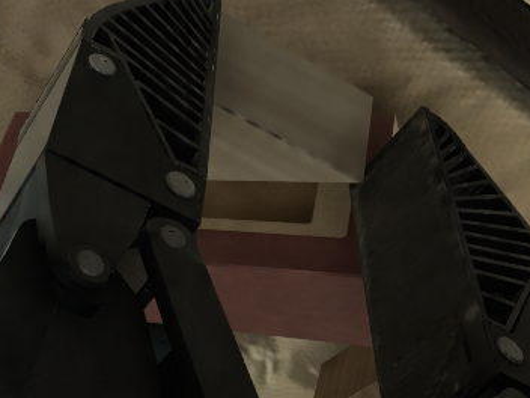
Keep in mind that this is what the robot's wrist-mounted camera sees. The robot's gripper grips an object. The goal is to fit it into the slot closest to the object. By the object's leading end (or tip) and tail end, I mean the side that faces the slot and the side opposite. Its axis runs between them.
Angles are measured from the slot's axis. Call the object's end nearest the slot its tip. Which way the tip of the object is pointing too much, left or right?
It points too much to the left.

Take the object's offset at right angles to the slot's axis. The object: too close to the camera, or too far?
Too close

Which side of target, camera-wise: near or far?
Near.

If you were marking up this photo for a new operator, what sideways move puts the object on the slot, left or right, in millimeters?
Left, 10 mm

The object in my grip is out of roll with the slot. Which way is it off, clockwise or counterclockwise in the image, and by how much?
Counterclockwise, by 1.8°.
